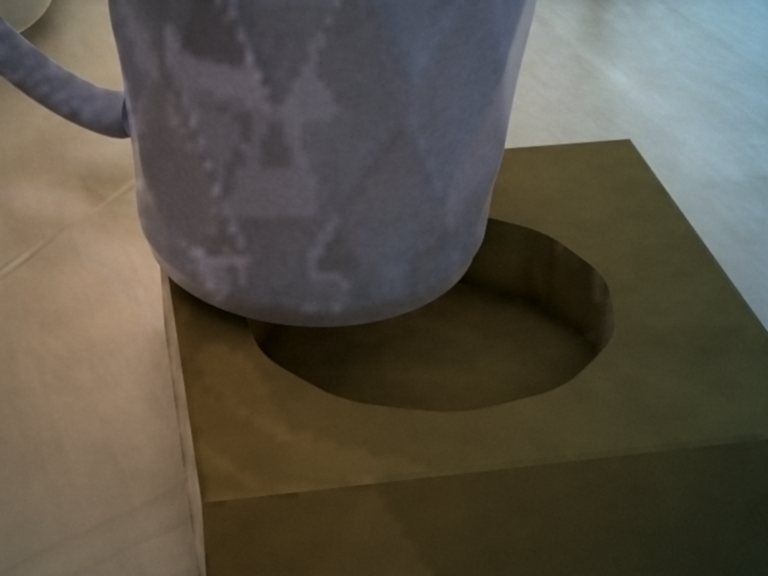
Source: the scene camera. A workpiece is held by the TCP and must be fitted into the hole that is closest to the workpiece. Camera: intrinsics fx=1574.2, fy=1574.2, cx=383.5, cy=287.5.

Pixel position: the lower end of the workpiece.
(312, 225)

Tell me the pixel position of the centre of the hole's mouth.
(429, 300)

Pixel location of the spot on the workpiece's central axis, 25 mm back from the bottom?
(317, 120)

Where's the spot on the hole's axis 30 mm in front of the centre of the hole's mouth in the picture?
(433, 165)

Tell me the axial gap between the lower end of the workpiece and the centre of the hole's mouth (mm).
5.7

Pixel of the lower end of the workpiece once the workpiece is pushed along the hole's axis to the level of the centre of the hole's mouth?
(312, 249)

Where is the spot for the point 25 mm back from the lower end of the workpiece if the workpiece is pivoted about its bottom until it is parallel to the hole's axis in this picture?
(311, 115)

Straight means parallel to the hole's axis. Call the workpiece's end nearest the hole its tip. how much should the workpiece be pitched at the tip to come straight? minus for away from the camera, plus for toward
+4°

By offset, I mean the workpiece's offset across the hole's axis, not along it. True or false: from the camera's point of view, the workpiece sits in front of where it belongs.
False

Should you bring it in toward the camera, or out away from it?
In toward the camera

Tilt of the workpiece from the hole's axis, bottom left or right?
left

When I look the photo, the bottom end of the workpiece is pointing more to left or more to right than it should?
left
